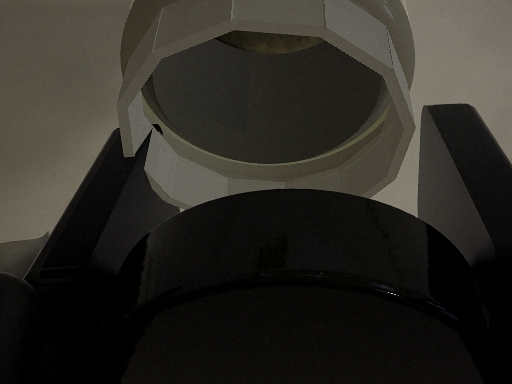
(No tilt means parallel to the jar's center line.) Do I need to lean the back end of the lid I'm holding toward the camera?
No.

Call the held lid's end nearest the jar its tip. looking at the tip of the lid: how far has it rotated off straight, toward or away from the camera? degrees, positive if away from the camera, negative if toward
+8°

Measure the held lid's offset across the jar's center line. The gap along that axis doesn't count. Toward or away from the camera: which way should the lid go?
Toward the camera

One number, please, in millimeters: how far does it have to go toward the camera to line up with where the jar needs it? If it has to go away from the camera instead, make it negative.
+11.2 mm

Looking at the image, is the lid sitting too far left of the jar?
No

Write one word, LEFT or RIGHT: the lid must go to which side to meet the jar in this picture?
LEFT
